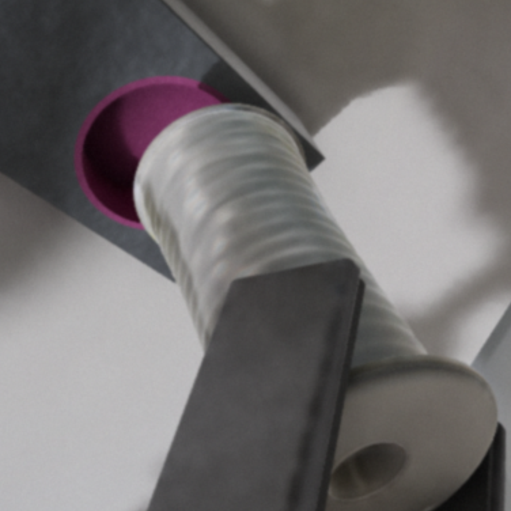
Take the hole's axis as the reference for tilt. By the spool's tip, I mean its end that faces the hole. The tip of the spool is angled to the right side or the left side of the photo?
It is angled to the left side.
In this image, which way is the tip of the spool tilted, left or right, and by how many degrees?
Left, 3 degrees
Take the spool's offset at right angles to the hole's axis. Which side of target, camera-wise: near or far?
Near.
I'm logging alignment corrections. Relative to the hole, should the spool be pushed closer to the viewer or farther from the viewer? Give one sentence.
It should be pushed farther from the viewer.
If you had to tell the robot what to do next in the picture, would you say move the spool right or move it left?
I'd say move it left.
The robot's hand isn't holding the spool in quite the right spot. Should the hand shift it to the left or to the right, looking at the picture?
It should shift it to the left.
